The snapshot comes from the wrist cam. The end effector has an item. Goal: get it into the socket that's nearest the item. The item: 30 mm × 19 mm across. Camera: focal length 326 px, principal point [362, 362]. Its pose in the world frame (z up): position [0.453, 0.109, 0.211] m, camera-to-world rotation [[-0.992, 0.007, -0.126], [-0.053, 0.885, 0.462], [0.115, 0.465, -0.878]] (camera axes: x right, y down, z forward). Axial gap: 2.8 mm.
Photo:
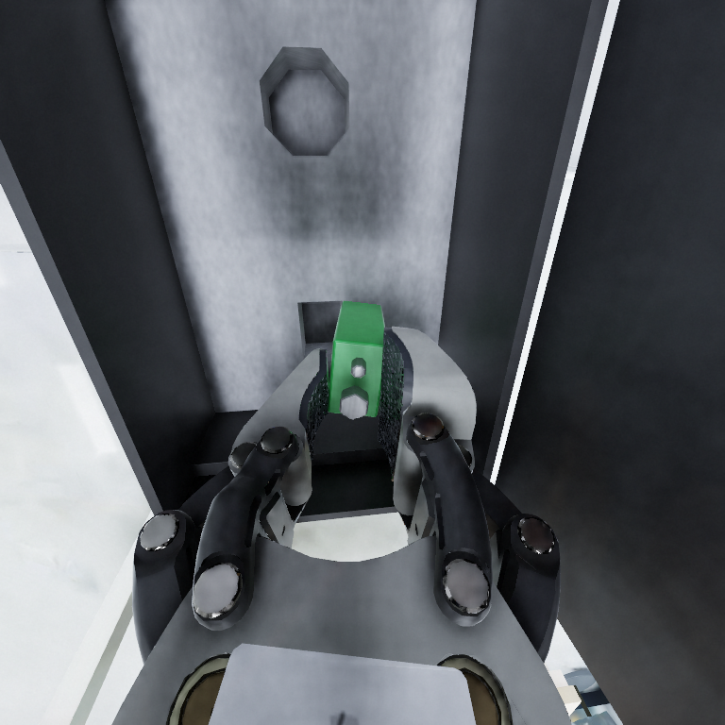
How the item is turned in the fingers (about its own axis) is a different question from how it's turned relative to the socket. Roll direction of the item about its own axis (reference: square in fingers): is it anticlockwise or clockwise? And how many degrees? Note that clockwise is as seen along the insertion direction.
7 degrees clockwise

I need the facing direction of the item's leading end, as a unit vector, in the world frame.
[-0.12, 0.03, -0.99]

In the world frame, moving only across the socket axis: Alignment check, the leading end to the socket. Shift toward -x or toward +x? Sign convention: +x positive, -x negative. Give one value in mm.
17.7

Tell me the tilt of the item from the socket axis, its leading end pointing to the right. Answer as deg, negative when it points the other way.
7

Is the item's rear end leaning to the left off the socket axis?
yes

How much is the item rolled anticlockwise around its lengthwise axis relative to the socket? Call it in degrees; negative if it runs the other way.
-7

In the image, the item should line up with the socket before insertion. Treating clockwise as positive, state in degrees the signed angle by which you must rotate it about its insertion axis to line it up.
-7°

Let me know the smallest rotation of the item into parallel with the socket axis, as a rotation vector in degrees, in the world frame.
[-2, -7, 0]

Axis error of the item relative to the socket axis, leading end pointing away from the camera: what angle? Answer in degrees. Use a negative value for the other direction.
3

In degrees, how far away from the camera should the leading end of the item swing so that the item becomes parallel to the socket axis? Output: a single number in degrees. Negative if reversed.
-3

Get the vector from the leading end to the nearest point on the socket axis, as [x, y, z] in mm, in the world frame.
[17.7, 2.0, 0.0]

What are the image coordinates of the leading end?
[358, 331]

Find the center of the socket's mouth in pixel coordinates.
[322, 333]

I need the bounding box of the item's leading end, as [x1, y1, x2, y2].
[336, 299, 382, 361]

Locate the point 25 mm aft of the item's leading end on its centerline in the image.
[357, 352]

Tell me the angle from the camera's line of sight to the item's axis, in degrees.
21

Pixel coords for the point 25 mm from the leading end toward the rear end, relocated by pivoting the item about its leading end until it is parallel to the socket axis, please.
[364, 354]

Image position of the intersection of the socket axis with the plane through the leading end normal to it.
[322, 335]

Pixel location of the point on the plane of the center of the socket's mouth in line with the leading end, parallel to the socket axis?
[357, 329]
